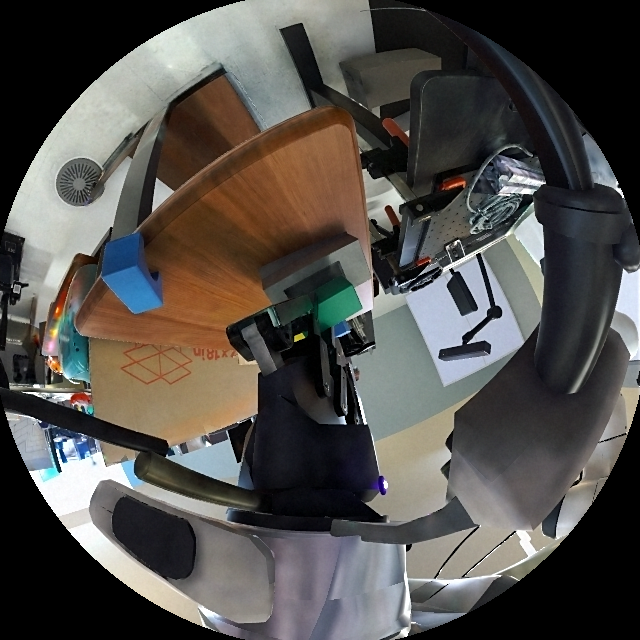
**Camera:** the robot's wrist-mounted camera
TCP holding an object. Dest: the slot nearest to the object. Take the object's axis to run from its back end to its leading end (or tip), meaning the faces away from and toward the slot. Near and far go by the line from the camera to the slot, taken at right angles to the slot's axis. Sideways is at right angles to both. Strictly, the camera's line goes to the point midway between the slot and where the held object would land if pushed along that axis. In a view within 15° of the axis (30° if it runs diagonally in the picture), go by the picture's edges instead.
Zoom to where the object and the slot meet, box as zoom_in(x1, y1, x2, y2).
zoom_in(250, 210, 390, 350)
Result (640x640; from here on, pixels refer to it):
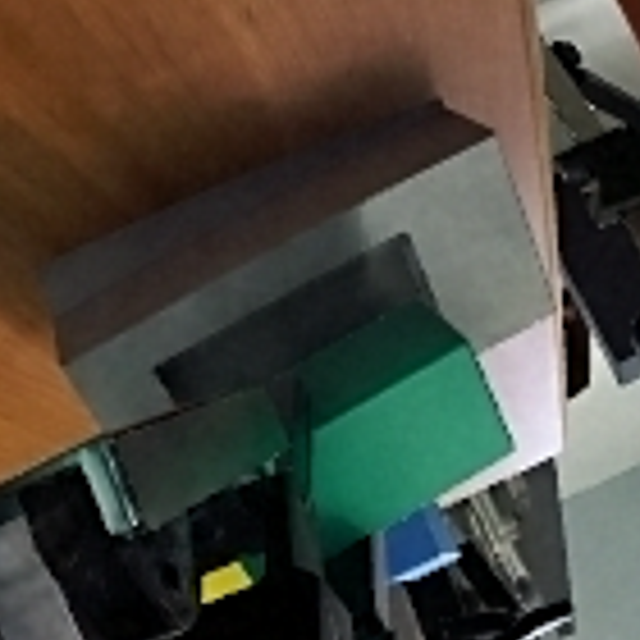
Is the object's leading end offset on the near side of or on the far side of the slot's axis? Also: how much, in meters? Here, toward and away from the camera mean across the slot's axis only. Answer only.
far side, 0.0130 m
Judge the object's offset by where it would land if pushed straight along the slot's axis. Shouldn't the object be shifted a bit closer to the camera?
Yes
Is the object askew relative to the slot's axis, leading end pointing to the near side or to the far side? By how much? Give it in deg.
far side, 4 degrees
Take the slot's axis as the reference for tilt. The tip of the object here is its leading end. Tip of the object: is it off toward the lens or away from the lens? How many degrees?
Away from the lens, 4°
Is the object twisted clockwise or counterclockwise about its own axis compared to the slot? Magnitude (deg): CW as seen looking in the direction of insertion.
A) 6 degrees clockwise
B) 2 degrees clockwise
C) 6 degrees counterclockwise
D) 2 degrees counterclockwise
D
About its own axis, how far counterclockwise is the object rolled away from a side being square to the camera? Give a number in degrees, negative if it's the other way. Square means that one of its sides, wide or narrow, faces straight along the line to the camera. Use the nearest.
-3
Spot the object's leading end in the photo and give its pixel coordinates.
(325, 415)
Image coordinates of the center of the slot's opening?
(306, 354)
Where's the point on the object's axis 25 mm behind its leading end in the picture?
(358, 466)
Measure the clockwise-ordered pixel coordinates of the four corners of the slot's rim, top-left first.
(147, 370), (406, 229), (453, 342), (212, 474)
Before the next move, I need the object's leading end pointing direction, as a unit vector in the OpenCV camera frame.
[-0.26, -0.47, 0.85]
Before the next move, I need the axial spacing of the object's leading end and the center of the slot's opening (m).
0.0035 m
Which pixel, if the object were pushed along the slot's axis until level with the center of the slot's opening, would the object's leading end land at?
(320, 407)
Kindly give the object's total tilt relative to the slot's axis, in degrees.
4 degrees
